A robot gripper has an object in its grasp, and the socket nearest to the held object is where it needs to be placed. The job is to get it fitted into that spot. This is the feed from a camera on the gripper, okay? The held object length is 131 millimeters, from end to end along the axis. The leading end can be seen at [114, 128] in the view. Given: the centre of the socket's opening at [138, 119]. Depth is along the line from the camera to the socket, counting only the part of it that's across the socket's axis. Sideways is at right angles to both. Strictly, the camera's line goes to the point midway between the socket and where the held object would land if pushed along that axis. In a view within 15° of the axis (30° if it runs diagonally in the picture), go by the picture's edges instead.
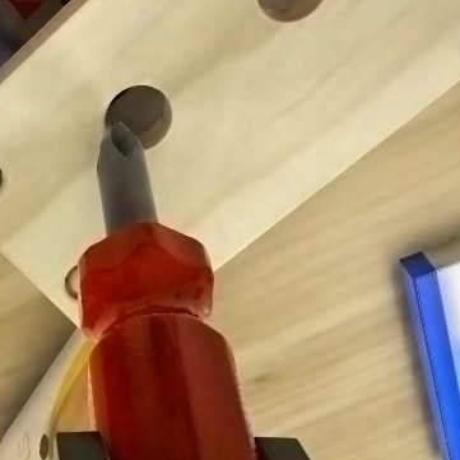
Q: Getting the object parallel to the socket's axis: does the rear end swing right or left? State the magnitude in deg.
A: Right, 5 deg
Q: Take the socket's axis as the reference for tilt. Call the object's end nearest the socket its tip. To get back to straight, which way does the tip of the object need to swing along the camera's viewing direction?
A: Away from the camera
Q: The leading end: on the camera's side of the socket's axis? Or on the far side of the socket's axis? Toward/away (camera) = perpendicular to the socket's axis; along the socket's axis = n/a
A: Camera's side
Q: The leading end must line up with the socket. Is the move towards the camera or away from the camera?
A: Away
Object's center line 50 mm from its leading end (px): [139, 269]
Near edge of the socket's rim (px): [127, 88]
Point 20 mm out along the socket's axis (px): [152, 153]
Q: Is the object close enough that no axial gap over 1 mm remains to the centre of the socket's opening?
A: No
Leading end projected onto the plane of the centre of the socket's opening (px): [111, 118]
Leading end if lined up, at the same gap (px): [142, 129]
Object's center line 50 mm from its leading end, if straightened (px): [150, 230]
